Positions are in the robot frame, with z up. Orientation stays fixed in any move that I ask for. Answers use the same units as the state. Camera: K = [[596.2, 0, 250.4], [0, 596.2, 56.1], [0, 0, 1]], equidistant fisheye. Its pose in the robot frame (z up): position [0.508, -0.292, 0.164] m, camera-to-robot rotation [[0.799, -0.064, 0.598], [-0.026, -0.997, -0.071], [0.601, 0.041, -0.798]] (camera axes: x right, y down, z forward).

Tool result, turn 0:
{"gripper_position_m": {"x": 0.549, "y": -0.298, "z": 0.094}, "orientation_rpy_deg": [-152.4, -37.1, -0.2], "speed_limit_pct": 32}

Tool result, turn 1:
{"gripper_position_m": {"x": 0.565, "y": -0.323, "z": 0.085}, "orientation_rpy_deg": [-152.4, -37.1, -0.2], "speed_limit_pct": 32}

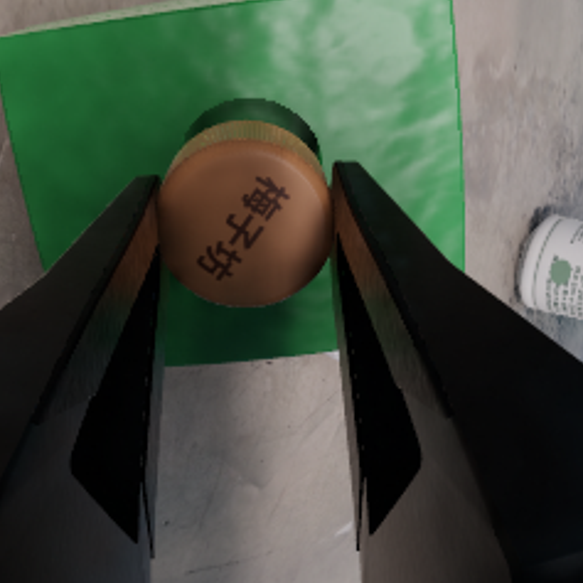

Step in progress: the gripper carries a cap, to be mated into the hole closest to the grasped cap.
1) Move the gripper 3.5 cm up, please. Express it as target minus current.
{"x": 0.000, "y": 0.000, "z": 0.035}
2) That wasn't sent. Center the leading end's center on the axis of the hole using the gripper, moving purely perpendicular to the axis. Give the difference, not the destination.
{"x": 0.000, "y": -0.002, "z": 0.000}
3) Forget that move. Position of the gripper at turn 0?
{"x": 0.549, "y": -0.298, "z": 0.094}
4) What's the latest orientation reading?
[-152.4, -37.1, -0.2]
